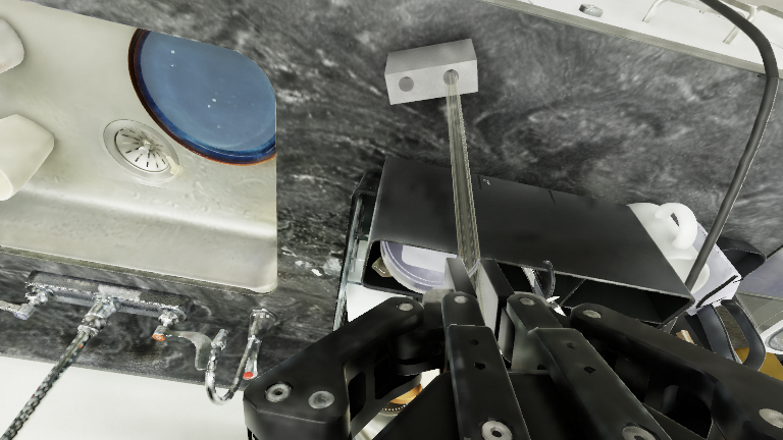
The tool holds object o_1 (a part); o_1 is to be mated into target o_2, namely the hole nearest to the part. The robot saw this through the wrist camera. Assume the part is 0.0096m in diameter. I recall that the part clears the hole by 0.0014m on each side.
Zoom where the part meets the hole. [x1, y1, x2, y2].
[400, 20, 510, 130]
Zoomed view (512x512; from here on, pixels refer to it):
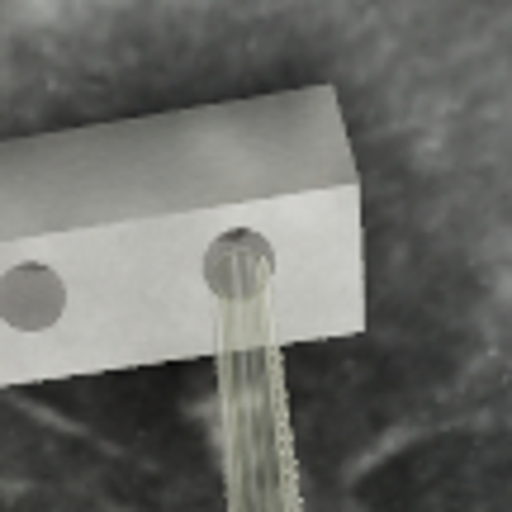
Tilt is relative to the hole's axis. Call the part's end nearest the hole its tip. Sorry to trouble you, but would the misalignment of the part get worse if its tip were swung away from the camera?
No
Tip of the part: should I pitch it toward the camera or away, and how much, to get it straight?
Away, 5°
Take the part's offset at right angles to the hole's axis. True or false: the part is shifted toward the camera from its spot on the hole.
True
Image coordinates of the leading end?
[240, 276]
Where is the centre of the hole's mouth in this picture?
[238, 264]
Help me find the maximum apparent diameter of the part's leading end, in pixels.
62 px
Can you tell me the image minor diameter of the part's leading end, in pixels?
55 px
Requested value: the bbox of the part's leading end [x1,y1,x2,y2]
[209, 247, 270, 304]
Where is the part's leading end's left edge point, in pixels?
[210, 281]
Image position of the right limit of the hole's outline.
[275, 257]
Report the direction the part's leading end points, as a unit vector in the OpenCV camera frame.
[0.06, -0.74, 0.67]
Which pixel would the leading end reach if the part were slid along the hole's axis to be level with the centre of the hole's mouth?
[234, 237]
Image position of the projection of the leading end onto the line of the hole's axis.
[243, 304]
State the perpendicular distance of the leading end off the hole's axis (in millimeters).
4.7 mm
